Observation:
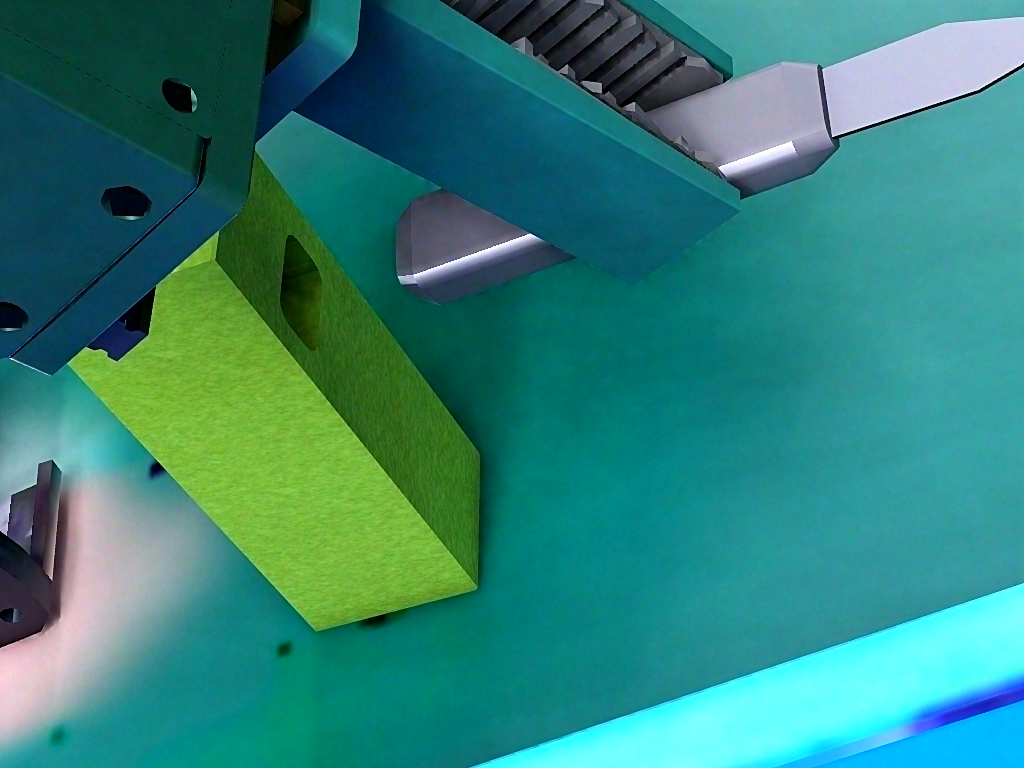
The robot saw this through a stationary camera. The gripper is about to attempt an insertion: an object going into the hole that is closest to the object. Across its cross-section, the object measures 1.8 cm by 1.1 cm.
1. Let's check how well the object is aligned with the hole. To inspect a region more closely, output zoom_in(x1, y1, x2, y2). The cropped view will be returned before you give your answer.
zoom_in(150, 40, 590, 480)
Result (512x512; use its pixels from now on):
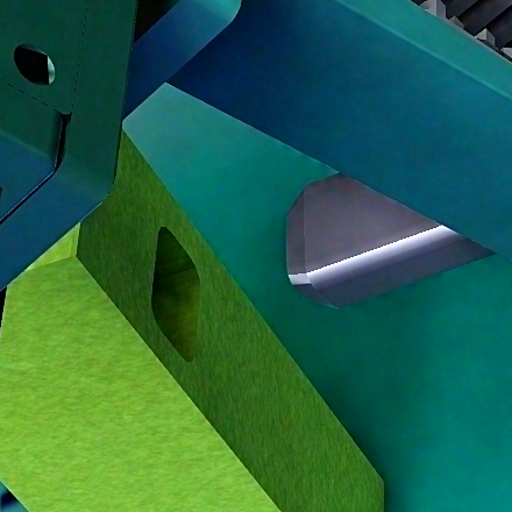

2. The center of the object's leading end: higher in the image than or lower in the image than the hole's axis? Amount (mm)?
0.1 mm lower

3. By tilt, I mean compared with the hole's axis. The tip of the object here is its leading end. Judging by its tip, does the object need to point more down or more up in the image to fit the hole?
up

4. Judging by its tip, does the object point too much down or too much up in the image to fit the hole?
down

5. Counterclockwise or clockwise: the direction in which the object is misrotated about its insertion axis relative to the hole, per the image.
counterclockwise

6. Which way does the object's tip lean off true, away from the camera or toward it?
Away

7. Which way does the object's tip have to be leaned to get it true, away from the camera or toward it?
Toward

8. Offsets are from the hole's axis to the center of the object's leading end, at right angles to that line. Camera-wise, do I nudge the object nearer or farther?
farther

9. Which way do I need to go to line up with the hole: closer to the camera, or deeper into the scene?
Deeper into the scene.
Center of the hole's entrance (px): (176, 293)
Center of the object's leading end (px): (301, 254)
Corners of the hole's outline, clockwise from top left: (159, 217), (201, 272), (193, 371), (149, 316)
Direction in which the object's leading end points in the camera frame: [-0.87, 0.28, 0.41]
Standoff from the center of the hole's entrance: 22.0 mm
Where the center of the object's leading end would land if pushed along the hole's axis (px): (167, 297)
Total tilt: 6.1°
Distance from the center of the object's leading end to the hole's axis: 3.7 mm
